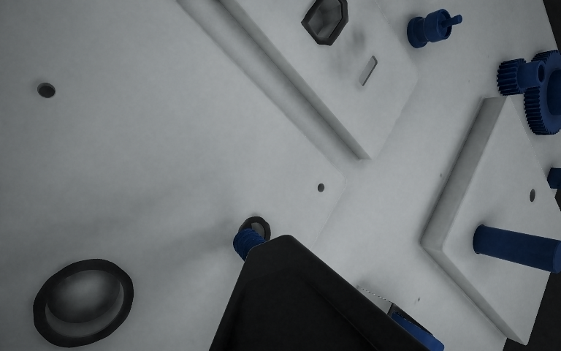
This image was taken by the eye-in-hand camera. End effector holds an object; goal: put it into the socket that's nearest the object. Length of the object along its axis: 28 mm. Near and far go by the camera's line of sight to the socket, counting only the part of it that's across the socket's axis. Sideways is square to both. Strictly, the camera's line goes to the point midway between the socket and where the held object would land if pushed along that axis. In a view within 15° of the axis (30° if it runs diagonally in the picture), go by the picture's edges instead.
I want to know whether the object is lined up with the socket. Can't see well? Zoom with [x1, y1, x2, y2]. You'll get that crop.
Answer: [160, 140, 290, 270]
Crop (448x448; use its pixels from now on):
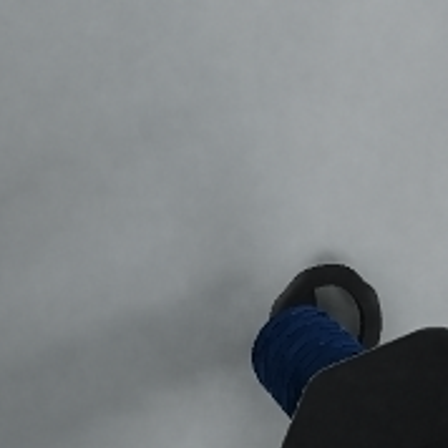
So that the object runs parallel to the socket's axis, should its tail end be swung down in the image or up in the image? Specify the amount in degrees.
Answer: up, 8.2°
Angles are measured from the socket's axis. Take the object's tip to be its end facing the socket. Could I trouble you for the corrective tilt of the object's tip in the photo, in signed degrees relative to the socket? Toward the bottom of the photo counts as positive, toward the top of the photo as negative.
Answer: +8.2°
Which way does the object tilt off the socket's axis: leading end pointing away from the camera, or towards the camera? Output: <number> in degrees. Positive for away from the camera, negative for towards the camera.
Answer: 2.1
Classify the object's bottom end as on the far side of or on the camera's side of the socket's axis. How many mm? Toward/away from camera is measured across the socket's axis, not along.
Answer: camera's side, 7 mm
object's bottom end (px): (293, 347)
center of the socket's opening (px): (325, 330)
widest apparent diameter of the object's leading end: 96 px
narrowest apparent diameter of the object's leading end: 81 px
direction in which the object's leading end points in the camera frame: [-0.46, -0.18, 0.87]
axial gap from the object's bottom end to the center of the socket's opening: 8 mm
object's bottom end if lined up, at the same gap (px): (367, 350)
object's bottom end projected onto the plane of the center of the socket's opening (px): (254, 327)
